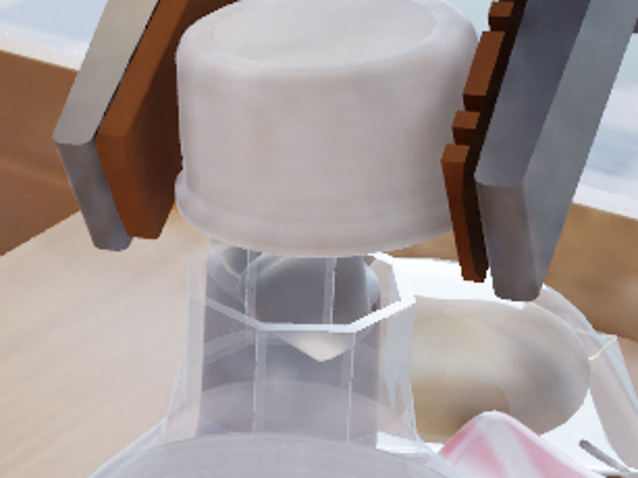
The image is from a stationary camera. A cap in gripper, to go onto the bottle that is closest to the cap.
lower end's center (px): (333, 192)
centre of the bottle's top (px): (299, 279)
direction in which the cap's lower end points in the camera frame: [0.12, 0.93, 0.36]
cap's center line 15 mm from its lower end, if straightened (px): (341, 45)
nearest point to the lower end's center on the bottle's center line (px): (305, 152)
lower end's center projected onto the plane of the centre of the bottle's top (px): (326, 324)
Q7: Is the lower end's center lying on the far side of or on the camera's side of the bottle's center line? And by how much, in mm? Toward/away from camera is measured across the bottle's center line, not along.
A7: camera's side, 10 mm
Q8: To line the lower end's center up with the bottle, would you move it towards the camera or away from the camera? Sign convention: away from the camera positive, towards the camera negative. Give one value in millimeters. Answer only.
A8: +10
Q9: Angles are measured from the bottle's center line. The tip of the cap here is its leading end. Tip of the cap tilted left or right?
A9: Right
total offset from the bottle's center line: 10 mm
